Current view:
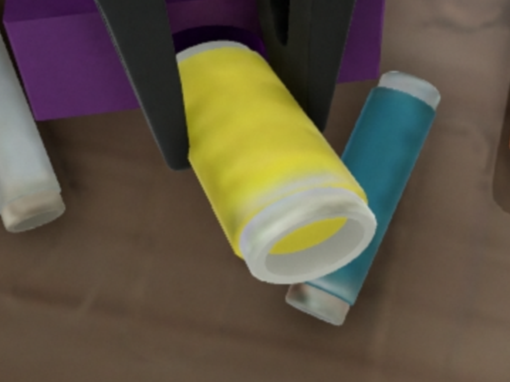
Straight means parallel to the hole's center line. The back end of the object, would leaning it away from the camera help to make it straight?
Yes
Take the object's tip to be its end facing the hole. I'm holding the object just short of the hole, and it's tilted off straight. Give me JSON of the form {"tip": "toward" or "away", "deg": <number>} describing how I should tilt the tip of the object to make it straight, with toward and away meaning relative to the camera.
{"tip": "toward", "deg": 12.1}
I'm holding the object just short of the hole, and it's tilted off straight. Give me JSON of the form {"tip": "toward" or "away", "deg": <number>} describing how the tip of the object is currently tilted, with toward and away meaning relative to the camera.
{"tip": "away", "deg": 12.1}
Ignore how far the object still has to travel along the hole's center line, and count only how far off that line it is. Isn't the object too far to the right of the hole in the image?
No
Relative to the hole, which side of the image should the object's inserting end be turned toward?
Right
